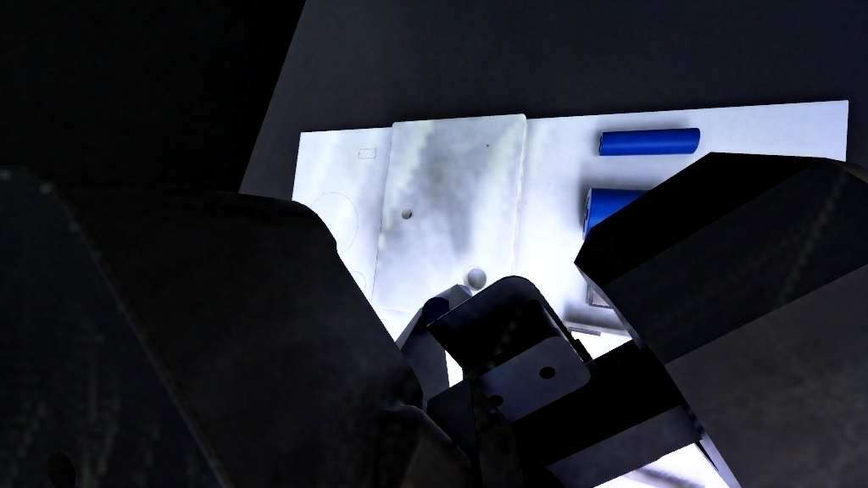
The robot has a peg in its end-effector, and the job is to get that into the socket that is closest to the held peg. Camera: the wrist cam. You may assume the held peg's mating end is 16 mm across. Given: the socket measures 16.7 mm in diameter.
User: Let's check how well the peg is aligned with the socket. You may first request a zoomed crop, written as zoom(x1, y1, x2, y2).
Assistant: zoom(410, 250, 510, 350)
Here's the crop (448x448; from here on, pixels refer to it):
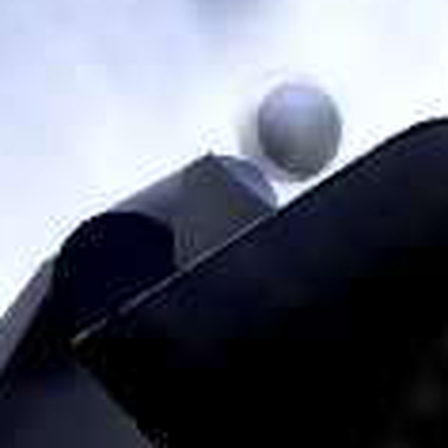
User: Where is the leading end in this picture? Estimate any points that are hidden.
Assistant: [222, 212]
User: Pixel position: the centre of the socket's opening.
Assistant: [287, 128]
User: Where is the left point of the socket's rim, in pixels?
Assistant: [235, 128]
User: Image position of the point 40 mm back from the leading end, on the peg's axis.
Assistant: [144, 272]
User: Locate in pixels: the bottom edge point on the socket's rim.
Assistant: [288, 183]
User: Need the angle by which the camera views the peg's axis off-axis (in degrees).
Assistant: 15°
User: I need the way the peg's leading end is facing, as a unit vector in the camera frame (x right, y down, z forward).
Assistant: [0.29, 0.01, 0.96]
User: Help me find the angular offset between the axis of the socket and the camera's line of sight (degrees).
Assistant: 13°
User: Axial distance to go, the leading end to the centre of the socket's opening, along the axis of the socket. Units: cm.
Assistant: Unclear when looking along the axis: probably 1.6 to 3.8 cm. A side view would help.
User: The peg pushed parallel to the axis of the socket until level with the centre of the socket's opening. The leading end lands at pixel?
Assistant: [275, 196]
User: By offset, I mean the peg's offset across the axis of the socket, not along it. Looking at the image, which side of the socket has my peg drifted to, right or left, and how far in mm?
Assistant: Left, 2 mm
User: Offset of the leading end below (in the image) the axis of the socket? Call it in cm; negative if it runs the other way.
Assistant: 1.1
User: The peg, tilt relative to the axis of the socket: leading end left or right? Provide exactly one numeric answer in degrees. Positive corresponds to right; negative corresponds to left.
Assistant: -4
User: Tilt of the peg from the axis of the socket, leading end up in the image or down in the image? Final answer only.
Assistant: up
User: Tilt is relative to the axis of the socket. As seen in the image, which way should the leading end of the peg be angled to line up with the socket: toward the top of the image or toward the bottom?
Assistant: bottom
